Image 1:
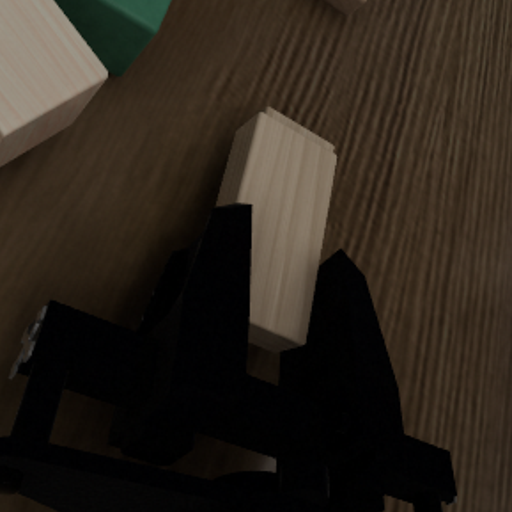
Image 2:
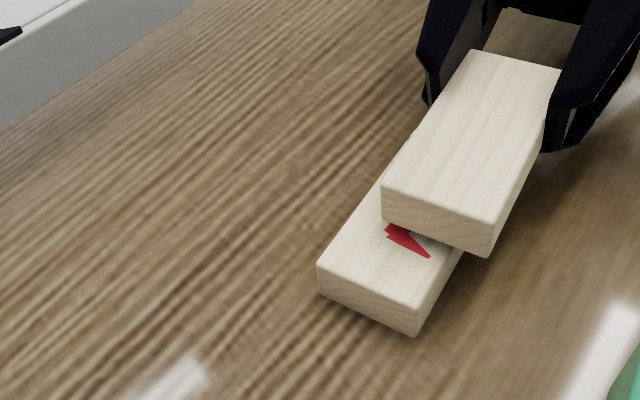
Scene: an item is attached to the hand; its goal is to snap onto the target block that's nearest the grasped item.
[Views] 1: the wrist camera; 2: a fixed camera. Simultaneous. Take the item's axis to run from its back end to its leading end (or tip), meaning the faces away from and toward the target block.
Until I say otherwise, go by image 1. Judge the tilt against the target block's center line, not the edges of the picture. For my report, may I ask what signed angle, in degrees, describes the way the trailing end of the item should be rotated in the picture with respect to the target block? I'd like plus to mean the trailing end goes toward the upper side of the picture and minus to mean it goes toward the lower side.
-2°
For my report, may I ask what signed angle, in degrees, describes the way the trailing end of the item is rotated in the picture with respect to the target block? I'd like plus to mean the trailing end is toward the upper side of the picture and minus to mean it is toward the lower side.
+2°
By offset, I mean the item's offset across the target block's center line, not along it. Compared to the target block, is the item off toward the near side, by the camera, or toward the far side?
Toward the near side, 18.5 mm.
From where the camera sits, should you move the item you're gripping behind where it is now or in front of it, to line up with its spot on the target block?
Behind
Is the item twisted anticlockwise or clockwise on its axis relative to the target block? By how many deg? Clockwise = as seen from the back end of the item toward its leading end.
anticlockwise, 1°
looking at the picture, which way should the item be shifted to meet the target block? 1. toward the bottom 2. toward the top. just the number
2
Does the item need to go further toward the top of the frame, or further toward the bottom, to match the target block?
Further toward the top
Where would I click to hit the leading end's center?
(254,236)
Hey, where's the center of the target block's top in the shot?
(283,201)
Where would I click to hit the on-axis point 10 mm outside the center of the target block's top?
(303,191)
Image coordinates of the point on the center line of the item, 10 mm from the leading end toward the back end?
(274,225)
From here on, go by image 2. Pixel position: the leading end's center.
(475,162)
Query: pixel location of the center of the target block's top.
(416,204)
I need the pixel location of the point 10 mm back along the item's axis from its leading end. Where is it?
(479,134)
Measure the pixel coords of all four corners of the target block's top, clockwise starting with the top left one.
(415,124), (507,153), (417,310), (312,262)
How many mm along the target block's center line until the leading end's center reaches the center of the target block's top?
4.6 mm
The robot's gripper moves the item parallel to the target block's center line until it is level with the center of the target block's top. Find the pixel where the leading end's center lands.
(473,174)
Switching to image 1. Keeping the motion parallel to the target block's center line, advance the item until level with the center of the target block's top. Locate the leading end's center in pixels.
(245,240)
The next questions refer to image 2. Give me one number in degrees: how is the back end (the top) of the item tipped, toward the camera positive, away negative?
+2°
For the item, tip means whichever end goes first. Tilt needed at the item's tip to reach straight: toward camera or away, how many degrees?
Toward, 2°
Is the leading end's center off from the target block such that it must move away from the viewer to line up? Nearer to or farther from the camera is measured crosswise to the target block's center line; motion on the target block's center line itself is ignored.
no
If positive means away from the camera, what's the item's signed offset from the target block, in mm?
+13.3 mm
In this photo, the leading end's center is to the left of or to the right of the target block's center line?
right
